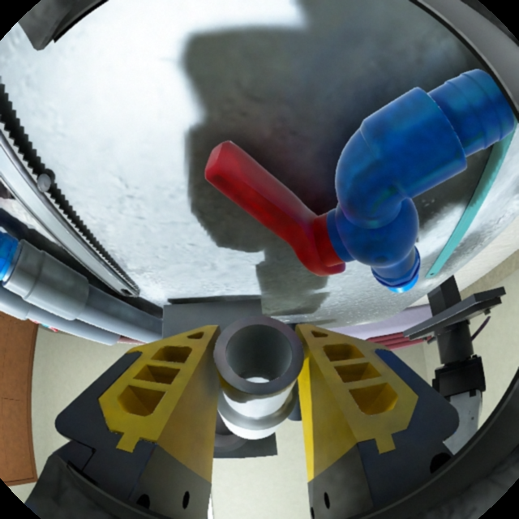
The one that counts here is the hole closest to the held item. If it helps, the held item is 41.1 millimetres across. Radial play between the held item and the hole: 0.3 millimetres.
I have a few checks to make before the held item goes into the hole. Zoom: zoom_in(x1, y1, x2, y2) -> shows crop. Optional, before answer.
zoom_in(110, 229, 400, 519)
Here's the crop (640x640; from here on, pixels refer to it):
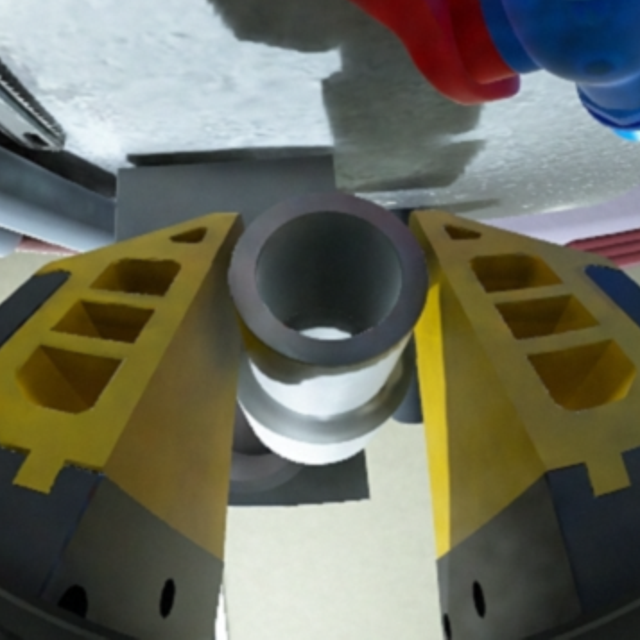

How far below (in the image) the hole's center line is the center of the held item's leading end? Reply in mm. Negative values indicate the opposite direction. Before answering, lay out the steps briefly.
Leading end at (316, 397), hole at (236, 420)
Gap along the axis ≈ 10.1 mm
Pushed straight in, it lands at (316, 393)
Its miss has a component of 30.6 px up in the image
Scale that way ≈ 2.98 px/mm
Offset = 30.6 / 2.98 = 10.3 mm
Answer: -10.3

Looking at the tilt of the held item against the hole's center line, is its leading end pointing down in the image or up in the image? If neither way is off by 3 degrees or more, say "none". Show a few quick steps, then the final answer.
Leading end at (316, 397)
50 mm back along its center line: (322, 344)
If it were straight, that would be at (312, 431)
The difference has a component of 85.1 px up in the image
At about 4.64 px/mm, that's 85.1 / 4.64 = 18.3 mm
Its tail end leans asin(18.3 / 50) = 21° that way, so its leading end points down in the image
Answer: down

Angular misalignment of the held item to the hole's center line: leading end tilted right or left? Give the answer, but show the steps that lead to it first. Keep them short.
Leading end at (316, 397)
50 mm back along its center line: (322, 344)
If it were straight, that would be at (312, 431)
The difference has a component of 9.1 px right
At about 5.0 px/mm, that's 9.1 / 5.0 = 1.8 mm
Its tail end leans asin(1.8 / 50) = 2° that way, so its leading end points left
Answer: left
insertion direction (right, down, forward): [-0.01, 0.48, 0.88]
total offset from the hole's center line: 26.7 mm
